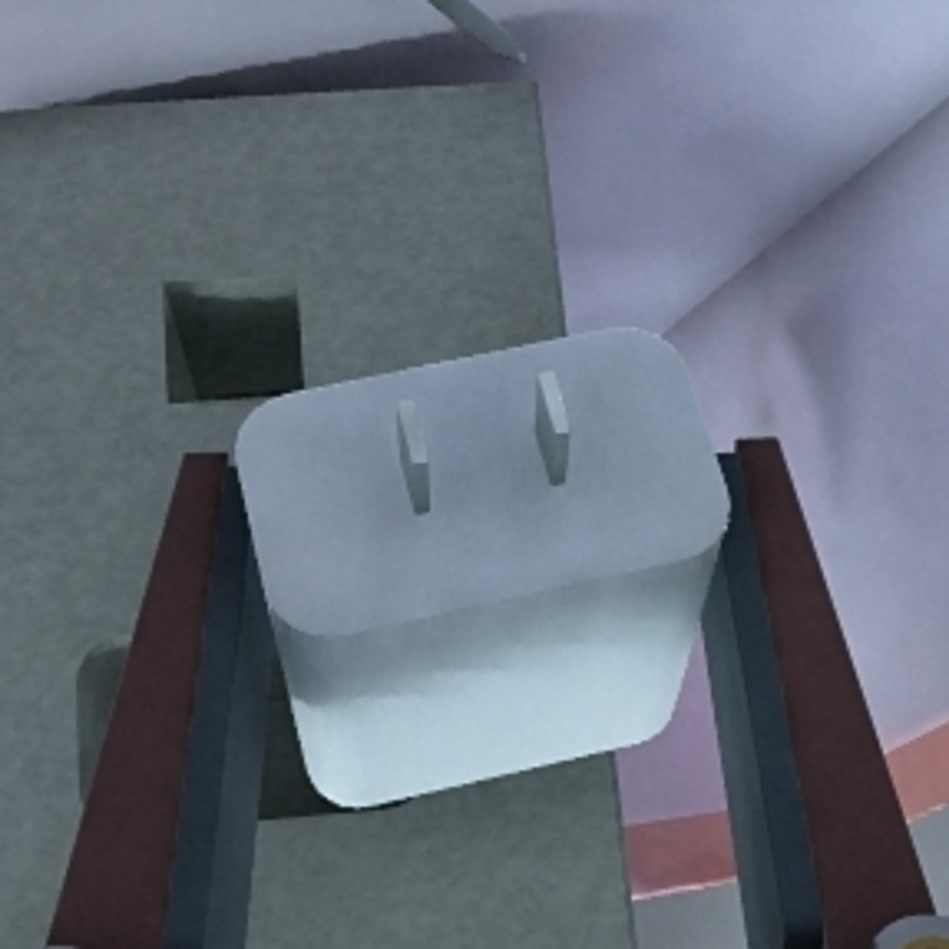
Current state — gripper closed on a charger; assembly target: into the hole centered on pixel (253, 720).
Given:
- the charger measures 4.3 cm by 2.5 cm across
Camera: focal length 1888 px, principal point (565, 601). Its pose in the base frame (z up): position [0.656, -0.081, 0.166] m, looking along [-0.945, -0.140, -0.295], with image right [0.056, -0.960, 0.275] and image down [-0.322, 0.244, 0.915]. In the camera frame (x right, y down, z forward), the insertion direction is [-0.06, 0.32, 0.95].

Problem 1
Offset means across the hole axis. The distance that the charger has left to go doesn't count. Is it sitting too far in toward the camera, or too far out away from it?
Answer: Too far in toward the camera
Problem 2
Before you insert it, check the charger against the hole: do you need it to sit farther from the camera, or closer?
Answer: Farther
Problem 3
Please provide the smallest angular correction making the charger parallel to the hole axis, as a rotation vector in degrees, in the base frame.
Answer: [0, -5, 1]
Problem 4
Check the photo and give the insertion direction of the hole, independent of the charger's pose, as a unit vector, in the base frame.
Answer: [-1.00, 0.00, 0.00]
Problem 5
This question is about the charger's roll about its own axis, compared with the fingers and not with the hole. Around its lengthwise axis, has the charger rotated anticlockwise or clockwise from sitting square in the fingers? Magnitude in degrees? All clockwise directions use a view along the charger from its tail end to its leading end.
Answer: anticlockwise, 12 degrees
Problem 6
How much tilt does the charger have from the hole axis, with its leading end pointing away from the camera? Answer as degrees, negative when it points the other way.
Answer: -5
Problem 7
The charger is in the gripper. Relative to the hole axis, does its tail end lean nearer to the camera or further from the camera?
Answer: further
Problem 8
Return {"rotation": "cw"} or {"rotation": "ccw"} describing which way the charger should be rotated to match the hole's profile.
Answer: {"rotation": "cw"}
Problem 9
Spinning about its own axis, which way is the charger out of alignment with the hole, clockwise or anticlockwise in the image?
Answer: It's out anticlockwise.
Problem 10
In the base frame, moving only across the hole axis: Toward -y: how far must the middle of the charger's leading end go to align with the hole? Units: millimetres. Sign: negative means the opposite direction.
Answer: -27
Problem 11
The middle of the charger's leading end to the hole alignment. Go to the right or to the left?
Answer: left
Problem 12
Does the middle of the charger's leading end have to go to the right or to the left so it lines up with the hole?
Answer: left
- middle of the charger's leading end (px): (479, 677)
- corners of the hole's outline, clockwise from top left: (75, 638), (418, 610), (434, 805), (79, 836)
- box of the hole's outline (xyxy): [75, 610, 434, 836]
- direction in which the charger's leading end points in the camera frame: [-0.05, 0.41, 0.91]
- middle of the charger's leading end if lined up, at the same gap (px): (233, 668)
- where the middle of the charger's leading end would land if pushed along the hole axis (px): (476, 728)
